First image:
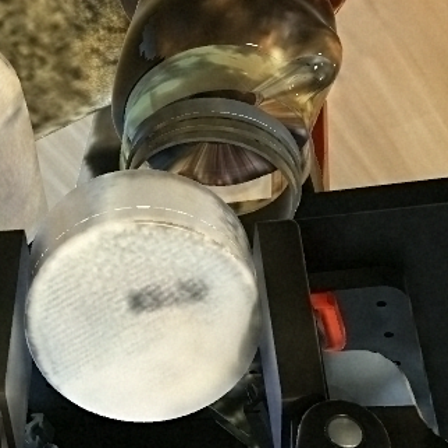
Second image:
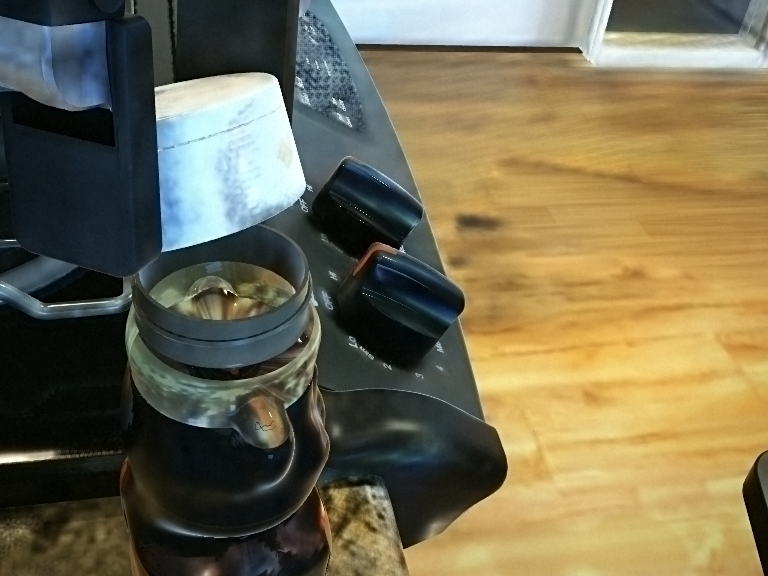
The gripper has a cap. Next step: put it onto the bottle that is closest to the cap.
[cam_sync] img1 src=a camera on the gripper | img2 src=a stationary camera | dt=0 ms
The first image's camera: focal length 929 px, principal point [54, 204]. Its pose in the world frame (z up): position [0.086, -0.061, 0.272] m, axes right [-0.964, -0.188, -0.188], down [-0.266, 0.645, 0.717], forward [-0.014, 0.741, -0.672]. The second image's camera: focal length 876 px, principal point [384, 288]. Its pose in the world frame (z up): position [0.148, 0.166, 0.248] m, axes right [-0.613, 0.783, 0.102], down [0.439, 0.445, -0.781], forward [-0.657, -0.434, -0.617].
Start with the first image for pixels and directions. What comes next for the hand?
Swing the cap's back end 7° left and 22° farther from the camera, pivoting on its leading end. Move the cap 11 mm right. Then slide it straight on.
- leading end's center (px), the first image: [139, 271]
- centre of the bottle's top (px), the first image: [209, 200]
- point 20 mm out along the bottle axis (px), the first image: [201, 280]
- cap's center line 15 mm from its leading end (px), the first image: [141, 314]
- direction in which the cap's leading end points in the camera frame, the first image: [0.06, -0.42, 0.91]
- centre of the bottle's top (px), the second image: [223, 266]
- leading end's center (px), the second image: [188, 211]
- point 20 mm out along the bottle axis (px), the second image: [221, 177]
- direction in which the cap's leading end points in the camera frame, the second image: [0.19, 0.91, 0.37]
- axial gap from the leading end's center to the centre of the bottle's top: 19 mm
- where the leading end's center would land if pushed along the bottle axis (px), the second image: [192, 299]
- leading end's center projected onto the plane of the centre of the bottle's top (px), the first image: [152, 196]
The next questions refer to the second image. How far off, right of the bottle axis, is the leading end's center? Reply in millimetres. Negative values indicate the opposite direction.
-6
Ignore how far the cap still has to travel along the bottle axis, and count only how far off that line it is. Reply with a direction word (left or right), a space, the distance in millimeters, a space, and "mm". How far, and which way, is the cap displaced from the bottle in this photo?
left 6 mm
